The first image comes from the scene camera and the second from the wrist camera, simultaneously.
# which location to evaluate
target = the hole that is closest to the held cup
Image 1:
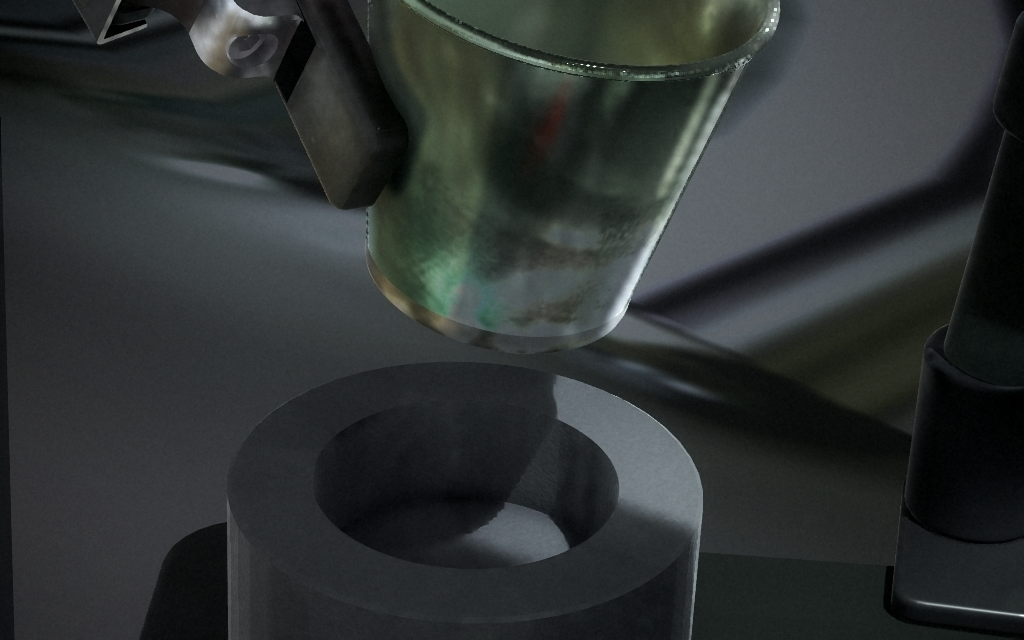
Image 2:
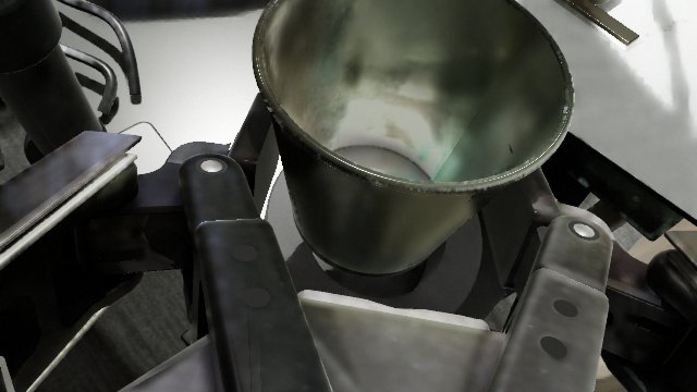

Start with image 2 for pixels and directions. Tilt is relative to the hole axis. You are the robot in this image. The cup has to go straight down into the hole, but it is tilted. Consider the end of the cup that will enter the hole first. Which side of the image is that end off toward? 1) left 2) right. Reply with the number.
2
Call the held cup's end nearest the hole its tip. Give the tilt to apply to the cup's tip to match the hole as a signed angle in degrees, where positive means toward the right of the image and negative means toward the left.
-4°
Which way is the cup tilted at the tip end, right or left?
Right
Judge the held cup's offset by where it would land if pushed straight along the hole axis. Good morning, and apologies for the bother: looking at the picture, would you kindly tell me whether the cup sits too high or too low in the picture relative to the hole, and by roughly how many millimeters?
Too low, by 7.9 mm
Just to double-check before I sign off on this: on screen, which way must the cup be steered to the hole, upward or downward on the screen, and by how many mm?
Upward, 7.9 mm
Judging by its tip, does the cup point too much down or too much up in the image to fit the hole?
down
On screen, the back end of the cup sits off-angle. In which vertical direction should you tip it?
Down
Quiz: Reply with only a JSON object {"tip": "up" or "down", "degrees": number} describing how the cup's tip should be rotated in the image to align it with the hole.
{"tip": "up", "degrees": 10}
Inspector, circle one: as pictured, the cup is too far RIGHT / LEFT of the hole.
Left
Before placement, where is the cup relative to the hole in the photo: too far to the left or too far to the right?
It's too far to the left.
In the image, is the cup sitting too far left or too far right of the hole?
Left
